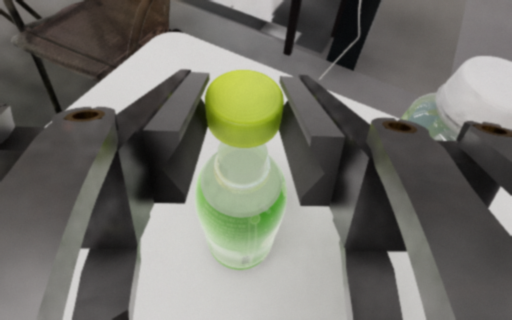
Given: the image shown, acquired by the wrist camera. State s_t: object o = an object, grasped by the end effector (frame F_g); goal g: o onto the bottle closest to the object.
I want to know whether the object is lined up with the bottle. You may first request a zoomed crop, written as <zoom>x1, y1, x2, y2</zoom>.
<zoom>150, 70, 310, 230</zoom>
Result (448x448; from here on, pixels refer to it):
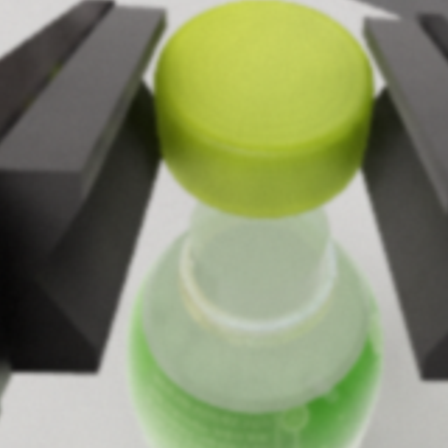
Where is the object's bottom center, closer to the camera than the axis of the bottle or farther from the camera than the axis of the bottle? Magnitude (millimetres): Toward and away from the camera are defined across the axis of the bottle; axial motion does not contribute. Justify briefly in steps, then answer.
Bottom at x=263, y=133, bottle at x=259, y=228
Gap along the axis ≈ 30.0 mm
Pushed straight on, it lands at x=260, y=241
Its miss has a component of 13.4 px closer to the camera
Scale that way ≈ 4.65 px/mm
Offset = 13.4 / 4.65 = 2.9 mm
Final answer: closer, 2.9 mm
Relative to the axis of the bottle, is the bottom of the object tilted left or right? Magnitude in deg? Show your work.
Bottom at x=263, y=133
10 mm back along its center line: x=264, y=85
If it were straight, that would be at x=264, y=85
The difference has a component of 0.0 px left
At about 7.35 px/mm, that's 0.0 / 7.35 = 0.0 mm
Its top leans asin(0.0 / 10) = 0° that way
Final answer: 0 deg
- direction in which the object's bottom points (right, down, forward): [-0.06, 0.52, 0.85]
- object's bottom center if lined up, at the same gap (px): x=262, y=118
